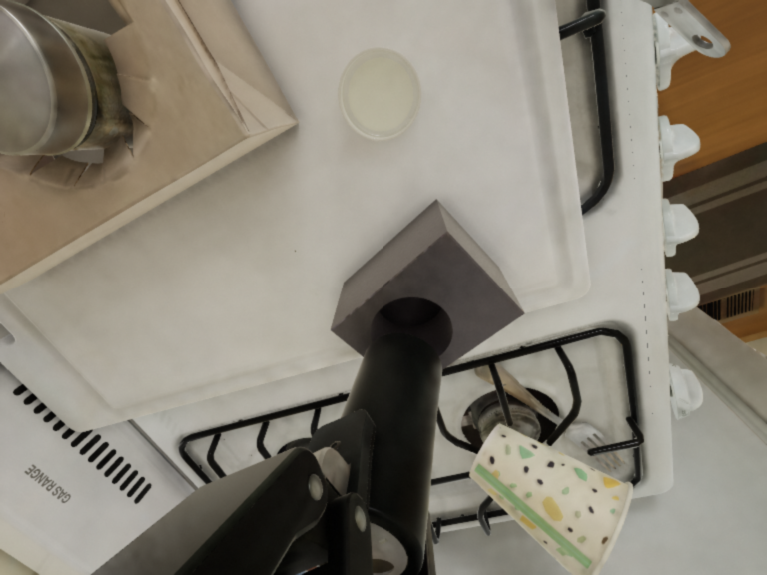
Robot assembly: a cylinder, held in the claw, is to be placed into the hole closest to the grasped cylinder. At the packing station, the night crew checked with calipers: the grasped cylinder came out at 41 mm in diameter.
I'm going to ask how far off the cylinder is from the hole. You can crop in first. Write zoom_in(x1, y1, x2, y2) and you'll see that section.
zoom_in(210, 235, 550, 575)
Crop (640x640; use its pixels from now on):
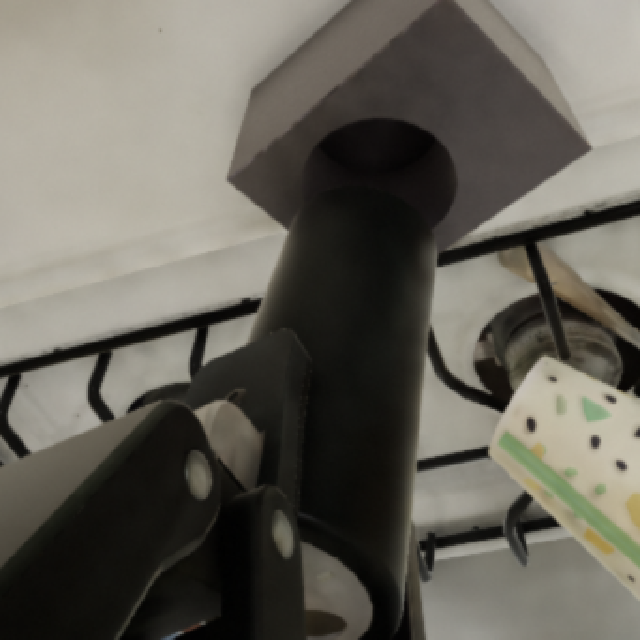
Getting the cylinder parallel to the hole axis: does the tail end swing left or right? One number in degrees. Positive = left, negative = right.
-9
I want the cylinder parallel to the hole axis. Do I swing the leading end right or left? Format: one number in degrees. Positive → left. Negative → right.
+9
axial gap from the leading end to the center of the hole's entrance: 15.0 mm
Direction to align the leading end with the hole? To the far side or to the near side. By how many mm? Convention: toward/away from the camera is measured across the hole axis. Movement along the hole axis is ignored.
10.3 mm to the near side
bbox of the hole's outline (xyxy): [301, 118, 456, 246]
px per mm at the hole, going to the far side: 2.9
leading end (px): [361, 249]
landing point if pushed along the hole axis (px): [361, 215]
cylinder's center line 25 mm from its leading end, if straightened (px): [362, 317]
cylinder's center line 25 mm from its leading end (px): [346, 310]
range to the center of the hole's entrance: 20.3 cm
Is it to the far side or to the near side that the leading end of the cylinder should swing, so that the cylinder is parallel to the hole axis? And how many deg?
5 deg to the near side
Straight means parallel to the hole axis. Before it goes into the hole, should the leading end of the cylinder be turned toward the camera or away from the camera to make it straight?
toward
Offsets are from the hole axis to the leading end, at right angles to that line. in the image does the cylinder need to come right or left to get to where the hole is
right
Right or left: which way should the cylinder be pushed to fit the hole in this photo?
It should be pushed to the right.
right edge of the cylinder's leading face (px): [437, 254]
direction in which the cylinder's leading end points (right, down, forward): [0.19, -0.40, 0.90]
